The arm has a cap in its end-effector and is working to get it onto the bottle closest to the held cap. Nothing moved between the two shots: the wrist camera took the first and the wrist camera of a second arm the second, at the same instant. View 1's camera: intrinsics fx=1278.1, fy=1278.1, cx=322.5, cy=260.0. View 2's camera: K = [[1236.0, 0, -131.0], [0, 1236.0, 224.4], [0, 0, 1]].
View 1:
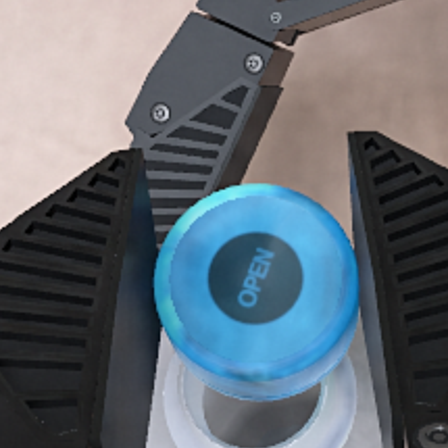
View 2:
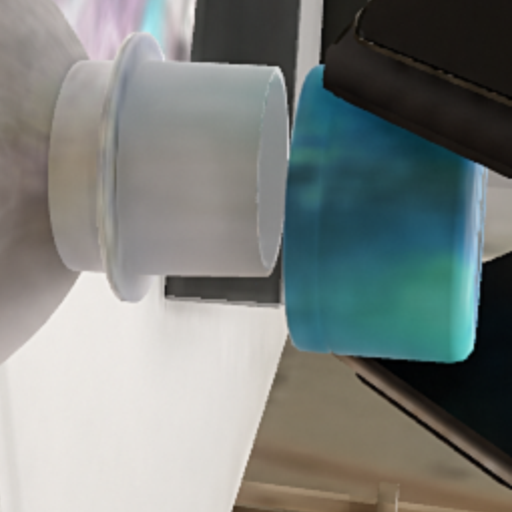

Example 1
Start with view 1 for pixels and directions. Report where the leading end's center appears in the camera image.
(261, 304)

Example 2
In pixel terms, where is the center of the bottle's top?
(254, 381)

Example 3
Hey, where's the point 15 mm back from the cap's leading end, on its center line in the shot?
(256, 281)

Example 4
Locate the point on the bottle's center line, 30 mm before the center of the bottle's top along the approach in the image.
(240, 349)

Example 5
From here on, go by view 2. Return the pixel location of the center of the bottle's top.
(273, 172)

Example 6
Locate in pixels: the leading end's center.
(307, 208)

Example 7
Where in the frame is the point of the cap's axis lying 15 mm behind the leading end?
(459, 215)

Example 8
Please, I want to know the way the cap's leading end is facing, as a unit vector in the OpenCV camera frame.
[-0.88, -0.06, 0.46]

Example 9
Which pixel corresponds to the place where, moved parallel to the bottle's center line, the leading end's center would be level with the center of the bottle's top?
(256, 206)

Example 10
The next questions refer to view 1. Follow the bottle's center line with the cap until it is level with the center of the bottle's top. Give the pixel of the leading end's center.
(263, 311)

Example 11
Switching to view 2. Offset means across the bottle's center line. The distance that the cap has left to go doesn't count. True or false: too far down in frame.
True

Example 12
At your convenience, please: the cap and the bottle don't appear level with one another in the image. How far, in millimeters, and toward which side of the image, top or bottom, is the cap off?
Toward the bottom, 4.0 mm

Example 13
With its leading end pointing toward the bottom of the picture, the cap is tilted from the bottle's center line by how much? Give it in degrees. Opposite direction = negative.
0

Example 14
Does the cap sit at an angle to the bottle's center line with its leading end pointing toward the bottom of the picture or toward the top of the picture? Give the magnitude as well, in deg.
0°

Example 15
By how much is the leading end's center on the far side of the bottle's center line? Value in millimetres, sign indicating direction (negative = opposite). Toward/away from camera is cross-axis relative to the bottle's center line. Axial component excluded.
-10.9

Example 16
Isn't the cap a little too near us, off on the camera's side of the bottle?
Yes

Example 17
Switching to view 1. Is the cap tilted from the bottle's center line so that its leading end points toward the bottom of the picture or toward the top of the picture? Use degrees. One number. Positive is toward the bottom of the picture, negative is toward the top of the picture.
1
